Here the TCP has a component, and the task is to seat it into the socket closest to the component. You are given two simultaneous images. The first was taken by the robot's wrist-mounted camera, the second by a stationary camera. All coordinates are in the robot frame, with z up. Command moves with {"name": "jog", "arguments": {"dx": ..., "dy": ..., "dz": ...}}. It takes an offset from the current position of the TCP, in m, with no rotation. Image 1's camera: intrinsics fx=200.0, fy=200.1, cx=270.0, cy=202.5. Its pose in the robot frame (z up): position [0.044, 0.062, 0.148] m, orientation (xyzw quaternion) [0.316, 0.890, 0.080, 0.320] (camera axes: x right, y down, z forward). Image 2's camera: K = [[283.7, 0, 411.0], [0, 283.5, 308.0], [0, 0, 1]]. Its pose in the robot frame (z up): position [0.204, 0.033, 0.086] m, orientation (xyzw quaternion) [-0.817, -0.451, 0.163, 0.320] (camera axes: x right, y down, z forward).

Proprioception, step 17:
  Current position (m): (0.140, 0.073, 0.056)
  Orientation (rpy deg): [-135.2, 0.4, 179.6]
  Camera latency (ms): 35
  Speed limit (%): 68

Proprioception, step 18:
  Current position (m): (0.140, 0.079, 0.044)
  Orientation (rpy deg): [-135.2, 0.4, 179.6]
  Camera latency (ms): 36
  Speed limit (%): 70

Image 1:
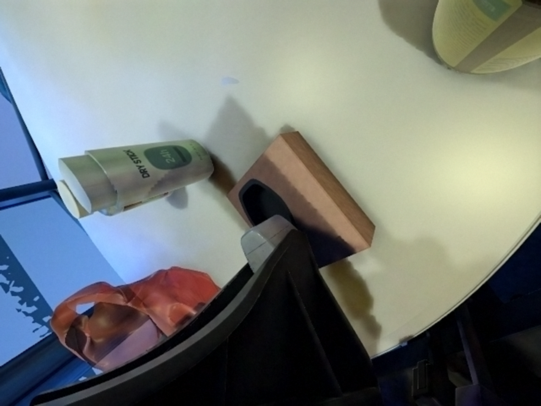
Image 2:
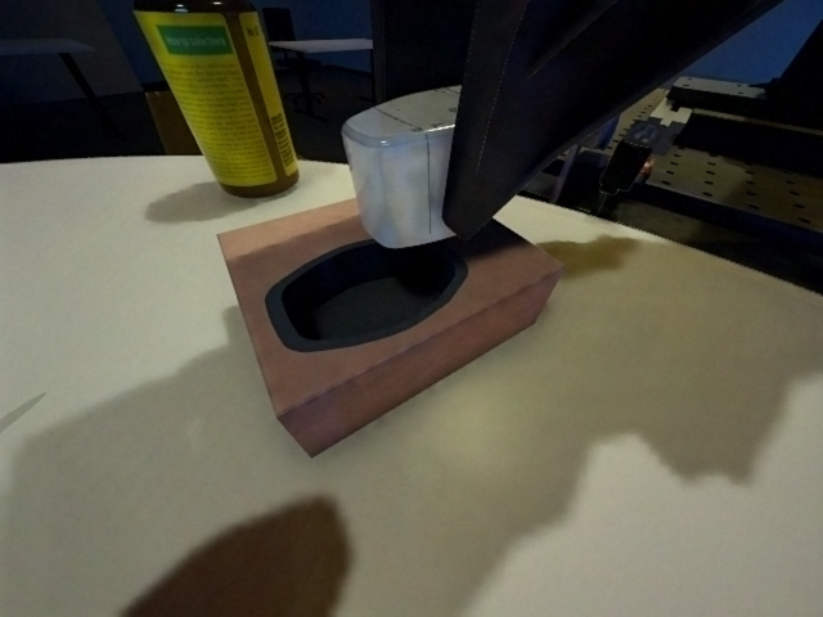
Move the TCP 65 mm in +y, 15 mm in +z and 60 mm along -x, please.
{"name": "jog", "arguments": {"dx": -0.060, "dy": 0.065, "dz": 0.015}}

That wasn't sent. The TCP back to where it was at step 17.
{"name": "jog", "arguments": {"dx": 0.000, "dy": -0.006, "dz": 0.012}}
